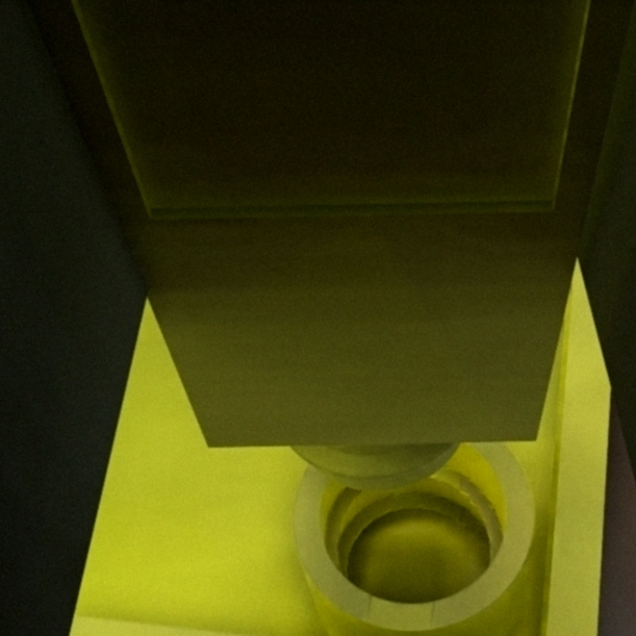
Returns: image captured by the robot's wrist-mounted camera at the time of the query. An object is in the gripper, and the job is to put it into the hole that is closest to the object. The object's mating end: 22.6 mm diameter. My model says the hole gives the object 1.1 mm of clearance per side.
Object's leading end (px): [380, 410]
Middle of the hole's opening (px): [412, 513]
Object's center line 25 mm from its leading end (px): [373, 302]
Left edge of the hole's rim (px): [318, 524]
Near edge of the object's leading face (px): [390, 494]
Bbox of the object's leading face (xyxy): [290, 332, 469, 494]
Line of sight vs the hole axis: 23°
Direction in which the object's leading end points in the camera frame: [0.01, 0.43, 0.90]
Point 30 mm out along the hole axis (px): [401, 408]
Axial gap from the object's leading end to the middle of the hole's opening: 0.025 m
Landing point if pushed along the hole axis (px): [392, 498]
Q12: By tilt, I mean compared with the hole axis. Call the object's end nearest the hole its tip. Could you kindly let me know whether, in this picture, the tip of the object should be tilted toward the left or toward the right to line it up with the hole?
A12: The tip should be tilted toward the right.
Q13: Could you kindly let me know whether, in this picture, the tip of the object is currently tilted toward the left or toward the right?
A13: The tip is tilted toward the left.
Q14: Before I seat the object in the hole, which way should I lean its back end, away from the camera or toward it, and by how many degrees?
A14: Away from the camera, by 3 degrees.
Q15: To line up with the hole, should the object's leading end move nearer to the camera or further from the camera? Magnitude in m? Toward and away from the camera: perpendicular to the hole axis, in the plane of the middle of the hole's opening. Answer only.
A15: 0.003 m nearer
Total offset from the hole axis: 0.004 m
